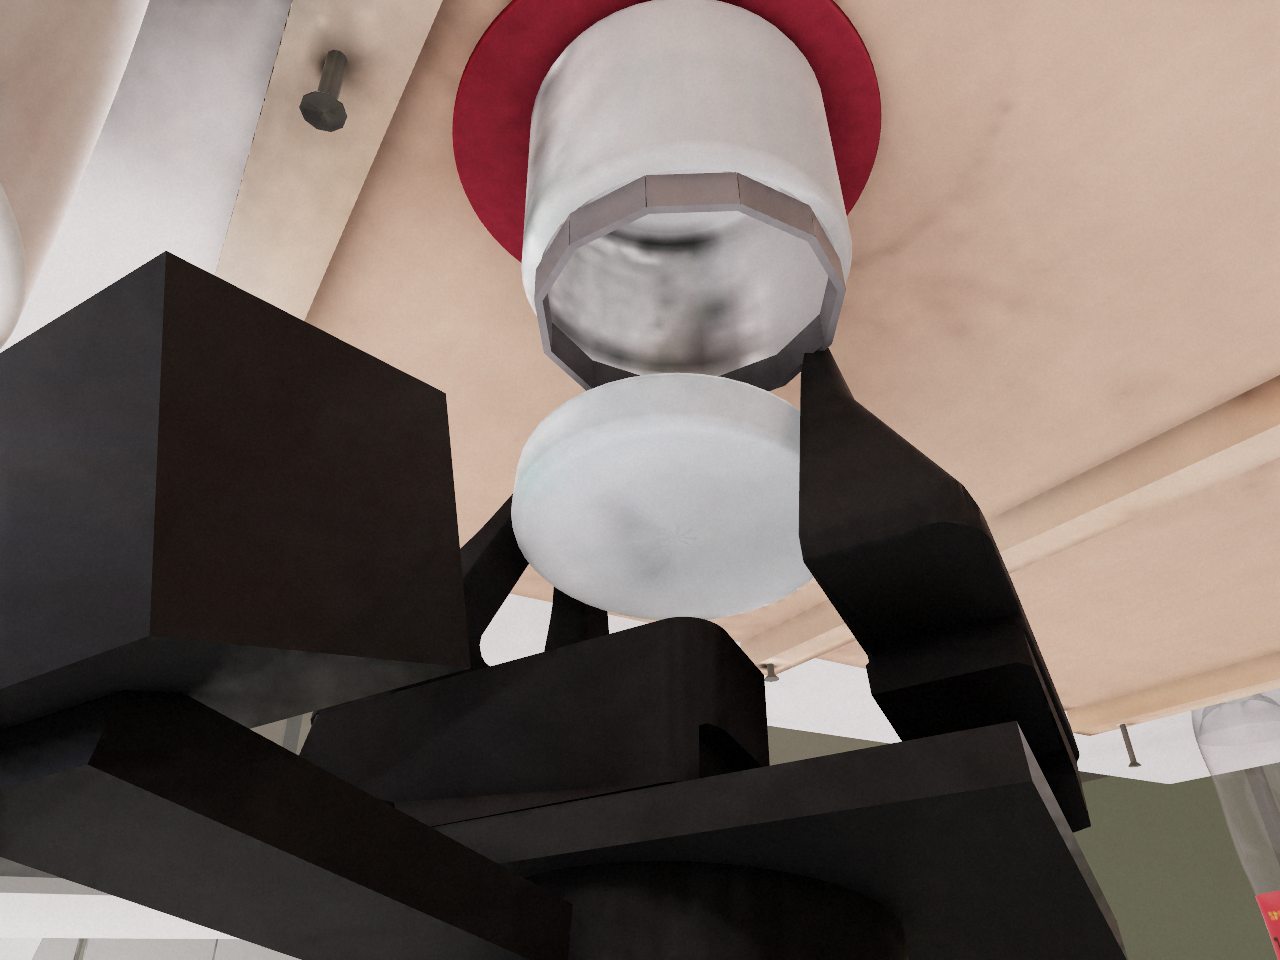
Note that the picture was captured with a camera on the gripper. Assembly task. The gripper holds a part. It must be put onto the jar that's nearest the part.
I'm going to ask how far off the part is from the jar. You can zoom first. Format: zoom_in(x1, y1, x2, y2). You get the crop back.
zoom_in(330, 0, 1050, 720)
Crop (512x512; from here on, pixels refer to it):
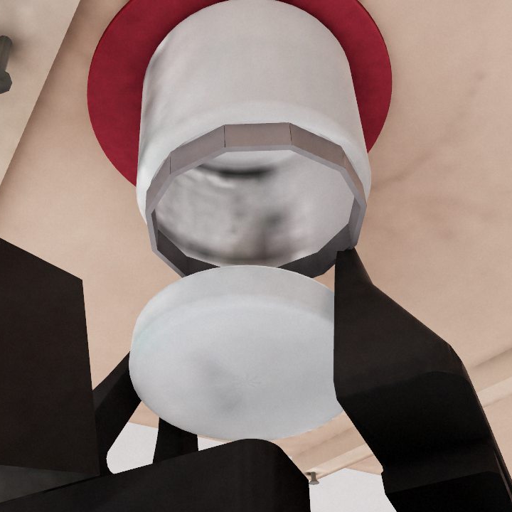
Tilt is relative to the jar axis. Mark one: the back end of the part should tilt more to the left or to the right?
right
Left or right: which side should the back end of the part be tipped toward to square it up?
Right
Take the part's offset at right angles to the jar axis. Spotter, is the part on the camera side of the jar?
No
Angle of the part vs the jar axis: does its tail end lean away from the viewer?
no
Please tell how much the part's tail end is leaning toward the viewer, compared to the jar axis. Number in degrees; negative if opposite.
+10.3
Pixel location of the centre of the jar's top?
(255, 229)
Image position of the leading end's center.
(246, 349)
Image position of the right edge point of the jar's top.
(365, 221)
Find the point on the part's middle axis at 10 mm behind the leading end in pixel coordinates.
(245, 379)
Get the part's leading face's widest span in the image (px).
229 px
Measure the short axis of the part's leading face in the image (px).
148 px
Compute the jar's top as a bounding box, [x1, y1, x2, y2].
[145, 144, 365, 292]
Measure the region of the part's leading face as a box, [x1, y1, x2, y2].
[132, 265, 361, 413]
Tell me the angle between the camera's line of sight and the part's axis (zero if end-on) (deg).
49.9 deg
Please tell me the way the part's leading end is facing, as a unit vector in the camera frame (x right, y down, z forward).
[0.03, -0.76, 0.65]
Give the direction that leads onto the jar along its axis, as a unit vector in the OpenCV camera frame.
[-0.02, -0.86, 0.51]
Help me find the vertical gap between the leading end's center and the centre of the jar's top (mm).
19 mm
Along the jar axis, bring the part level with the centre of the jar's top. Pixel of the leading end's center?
(243, 290)
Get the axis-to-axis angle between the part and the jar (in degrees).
10.5 deg
